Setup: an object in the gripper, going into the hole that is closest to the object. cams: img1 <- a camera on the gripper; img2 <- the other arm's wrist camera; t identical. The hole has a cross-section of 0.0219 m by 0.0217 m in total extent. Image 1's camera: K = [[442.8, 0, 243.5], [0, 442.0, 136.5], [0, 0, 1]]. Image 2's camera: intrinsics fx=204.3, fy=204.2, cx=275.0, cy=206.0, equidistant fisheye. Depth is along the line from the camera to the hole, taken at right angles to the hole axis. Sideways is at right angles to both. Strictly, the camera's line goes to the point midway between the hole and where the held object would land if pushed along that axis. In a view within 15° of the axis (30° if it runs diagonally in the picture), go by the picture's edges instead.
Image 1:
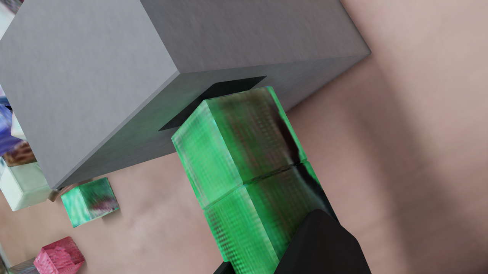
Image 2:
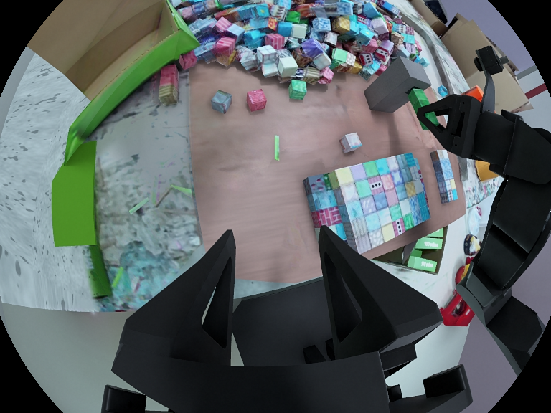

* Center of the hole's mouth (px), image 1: [213, 102]
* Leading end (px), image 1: [220, 111]
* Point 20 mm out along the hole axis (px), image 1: [253, 174]
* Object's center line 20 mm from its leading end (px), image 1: [254, 186]
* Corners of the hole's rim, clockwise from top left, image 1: [156, 131], [214, 82], [268, 75], [212, 118]
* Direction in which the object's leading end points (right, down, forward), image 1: [-0.42, -0.89, 0.20]
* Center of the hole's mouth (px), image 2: [413, 91]
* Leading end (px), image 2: [415, 92]
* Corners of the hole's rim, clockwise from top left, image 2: [404, 93], [413, 86], [422, 89], [413, 95]
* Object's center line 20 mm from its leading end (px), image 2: [420, 103]
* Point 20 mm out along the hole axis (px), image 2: [418, 102]
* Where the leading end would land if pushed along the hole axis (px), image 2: [414, 91]
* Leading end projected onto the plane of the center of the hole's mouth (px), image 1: [214, 101]
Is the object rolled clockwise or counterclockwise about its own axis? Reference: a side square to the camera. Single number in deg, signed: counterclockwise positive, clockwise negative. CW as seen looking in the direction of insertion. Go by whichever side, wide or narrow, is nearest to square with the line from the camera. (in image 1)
-36
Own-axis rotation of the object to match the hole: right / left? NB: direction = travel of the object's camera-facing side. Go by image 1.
Right
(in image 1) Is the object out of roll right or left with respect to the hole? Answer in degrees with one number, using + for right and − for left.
-17
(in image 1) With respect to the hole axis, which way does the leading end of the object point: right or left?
Right
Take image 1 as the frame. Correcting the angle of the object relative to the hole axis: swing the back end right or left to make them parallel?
Right
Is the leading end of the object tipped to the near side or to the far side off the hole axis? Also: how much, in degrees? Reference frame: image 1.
4° to the far side
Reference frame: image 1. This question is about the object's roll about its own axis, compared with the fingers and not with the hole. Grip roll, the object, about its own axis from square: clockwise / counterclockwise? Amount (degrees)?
18° counterclockwise
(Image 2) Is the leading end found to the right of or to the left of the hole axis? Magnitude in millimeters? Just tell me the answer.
0.8 mm right
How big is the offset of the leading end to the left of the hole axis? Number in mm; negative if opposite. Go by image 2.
-0.8
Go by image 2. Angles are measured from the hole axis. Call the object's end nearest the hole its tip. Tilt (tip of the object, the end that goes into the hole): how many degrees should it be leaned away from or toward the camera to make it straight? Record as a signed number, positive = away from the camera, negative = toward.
-4°
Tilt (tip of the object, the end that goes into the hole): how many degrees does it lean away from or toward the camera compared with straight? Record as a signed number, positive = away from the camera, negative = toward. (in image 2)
4°
